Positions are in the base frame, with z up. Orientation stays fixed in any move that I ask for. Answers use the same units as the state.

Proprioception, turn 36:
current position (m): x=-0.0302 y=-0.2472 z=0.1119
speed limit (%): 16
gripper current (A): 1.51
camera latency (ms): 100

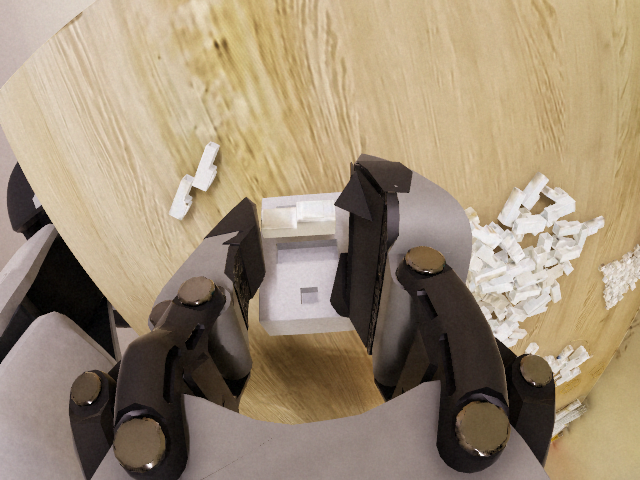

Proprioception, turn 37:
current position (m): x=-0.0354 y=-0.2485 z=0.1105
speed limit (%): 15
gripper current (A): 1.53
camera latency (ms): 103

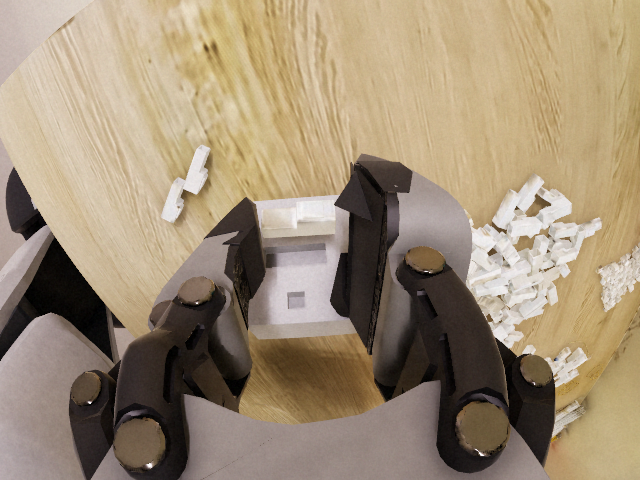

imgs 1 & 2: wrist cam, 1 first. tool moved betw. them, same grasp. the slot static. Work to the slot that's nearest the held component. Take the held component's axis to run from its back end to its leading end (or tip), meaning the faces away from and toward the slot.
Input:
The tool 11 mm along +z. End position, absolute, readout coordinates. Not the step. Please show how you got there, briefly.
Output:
Now at x=-0.0354 y=-0.2485 z=0.1105
Move by x=0.0000 y=0.0000 z=0.0110
x: -0.0354 + 0.0000 = -0.0354
y: -0.2485 + 0.0000 = -0.2485
z: 0.1105 + 0.0110 = 0.1215
Final answer: x=-0.0354 y=-0.2485 z=0.1215
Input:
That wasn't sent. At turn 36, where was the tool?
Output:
x=-0.0302 y=-0.2472 z=0.1119
